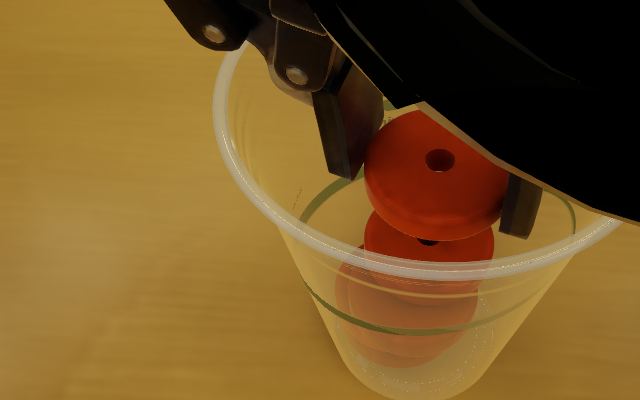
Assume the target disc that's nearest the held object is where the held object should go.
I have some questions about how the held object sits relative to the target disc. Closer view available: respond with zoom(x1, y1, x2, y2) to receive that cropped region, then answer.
zoom(240, 0, 550, 310)
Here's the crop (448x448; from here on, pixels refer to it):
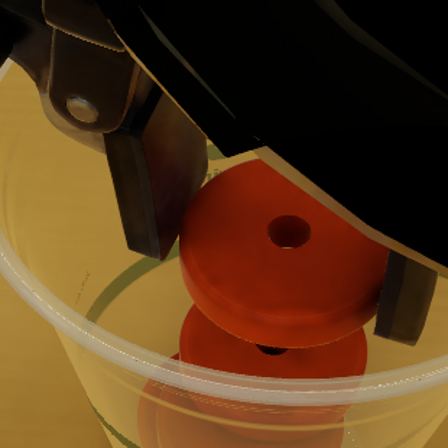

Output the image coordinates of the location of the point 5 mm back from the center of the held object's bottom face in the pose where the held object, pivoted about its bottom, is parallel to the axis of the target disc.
(287, 246)

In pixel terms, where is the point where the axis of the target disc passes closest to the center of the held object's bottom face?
(283, 249)

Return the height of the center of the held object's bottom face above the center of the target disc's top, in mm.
28.4

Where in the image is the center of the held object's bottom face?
(285, 263)

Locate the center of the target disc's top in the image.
(273, 339)

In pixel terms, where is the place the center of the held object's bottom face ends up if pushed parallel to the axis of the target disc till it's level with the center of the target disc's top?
(275, 353)

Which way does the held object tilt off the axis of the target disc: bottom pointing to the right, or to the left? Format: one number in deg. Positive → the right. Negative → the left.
0

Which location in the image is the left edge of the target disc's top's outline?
(180, 328)

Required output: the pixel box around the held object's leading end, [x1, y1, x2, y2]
[180, 185, 393, 351]

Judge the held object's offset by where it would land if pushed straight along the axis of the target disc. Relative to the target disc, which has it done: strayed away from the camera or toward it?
toward

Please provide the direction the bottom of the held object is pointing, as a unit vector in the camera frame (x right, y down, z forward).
[0.06, 0.60, 0.80]

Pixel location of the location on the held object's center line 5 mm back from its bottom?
(287, 246)

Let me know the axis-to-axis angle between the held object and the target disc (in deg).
1
